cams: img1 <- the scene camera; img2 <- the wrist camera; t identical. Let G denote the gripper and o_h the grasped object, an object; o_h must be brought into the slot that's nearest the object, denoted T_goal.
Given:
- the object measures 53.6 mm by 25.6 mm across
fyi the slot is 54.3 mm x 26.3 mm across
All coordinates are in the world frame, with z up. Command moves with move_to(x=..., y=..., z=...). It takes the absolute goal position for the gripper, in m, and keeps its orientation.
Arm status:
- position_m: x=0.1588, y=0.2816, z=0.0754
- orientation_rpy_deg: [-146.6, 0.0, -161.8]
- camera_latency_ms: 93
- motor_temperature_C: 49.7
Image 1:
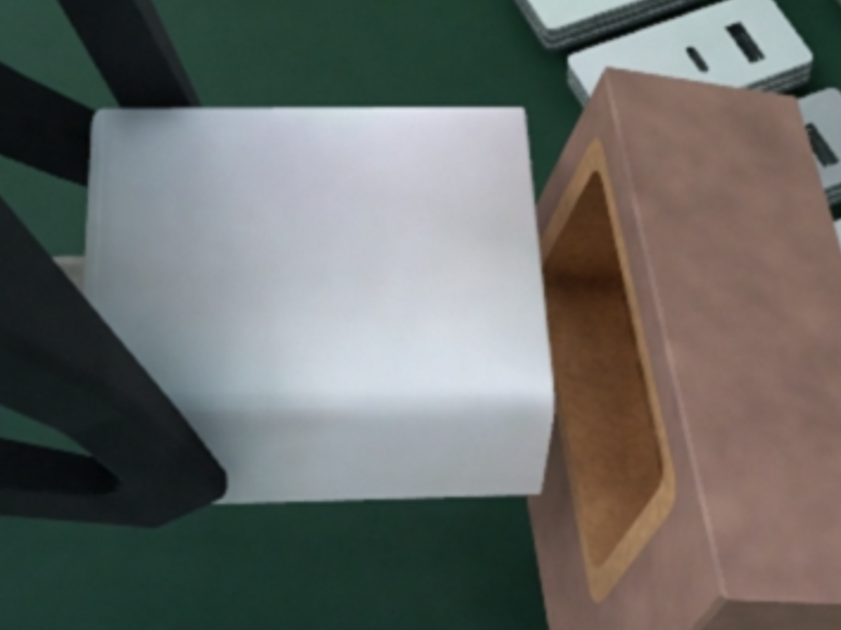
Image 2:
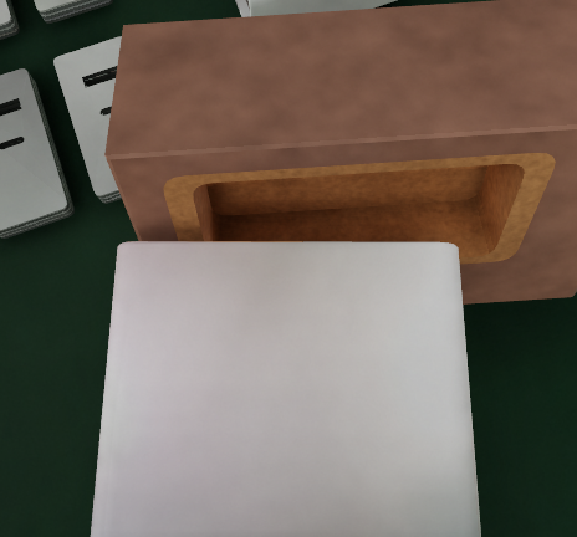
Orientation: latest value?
[-146.6, 0.0, -161.8]

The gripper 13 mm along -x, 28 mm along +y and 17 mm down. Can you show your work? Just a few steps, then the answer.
Now at x=0.1588, y=0.2816, z=0.0754
Move by x=-0.0130, y=0.0280, z=-0.0170
x: 0.1588 - 0.0130 = 0.1458
y: 0.2816 + 0.0280 = 0.3096
z: 0.0754 - 0.0170 = 0.0584
=> move_to(x=0.1458, y=0.3096, z=0.0584)
